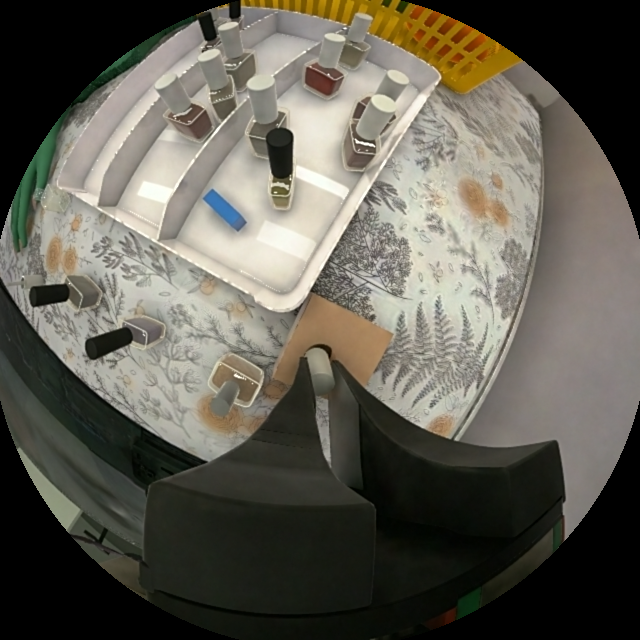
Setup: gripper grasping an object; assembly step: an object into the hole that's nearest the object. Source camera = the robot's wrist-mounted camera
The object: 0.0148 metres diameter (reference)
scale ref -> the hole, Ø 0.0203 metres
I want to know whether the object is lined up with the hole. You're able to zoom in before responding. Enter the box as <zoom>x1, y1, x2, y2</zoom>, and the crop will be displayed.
<zoom>250, 320, 350, 420</zoom>
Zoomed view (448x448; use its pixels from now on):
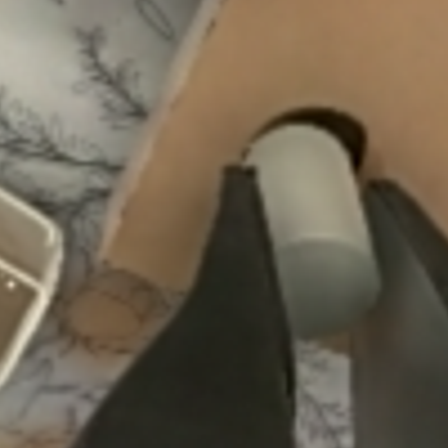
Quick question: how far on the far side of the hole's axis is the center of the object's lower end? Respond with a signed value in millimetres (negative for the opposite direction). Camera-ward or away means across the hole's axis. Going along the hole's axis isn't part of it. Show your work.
Leading end at (295, 173), hole at (312, 176)
Gap along the axis ≈ 1.3 mm
Pushed straight in, it lands at (294, 170)
Its miss has a component of 11.4 px towards the camera
Scale that way ≈ 6.73 px/mm
Offset = 11.4 / 6.73 = 1.7 mm
Answer: -1.7
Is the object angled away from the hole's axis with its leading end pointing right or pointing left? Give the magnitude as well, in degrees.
right, 4°
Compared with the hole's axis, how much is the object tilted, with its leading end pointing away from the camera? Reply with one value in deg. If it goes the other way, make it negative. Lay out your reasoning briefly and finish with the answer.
If it were straight, the object would be seen about 21° from end-on
It's seen about 28° from end-on
Its back end leans 28 - 21 = 7° away from the camera, so its leading end points towards the camera
Answer: -7
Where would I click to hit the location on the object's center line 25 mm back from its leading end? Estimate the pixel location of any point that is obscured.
(312, 274)
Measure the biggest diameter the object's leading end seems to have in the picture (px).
108 px
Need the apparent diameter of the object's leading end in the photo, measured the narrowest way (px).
94 px
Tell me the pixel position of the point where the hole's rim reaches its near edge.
(290, 110)
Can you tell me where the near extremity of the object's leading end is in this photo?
(279, 127)
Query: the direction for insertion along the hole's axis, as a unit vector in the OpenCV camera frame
[-0.12, -0.17, 0.98]
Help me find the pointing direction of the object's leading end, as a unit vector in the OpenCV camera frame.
[-0.09, -0.31, 0.94]
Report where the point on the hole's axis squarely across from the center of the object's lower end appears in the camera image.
(313, 179)
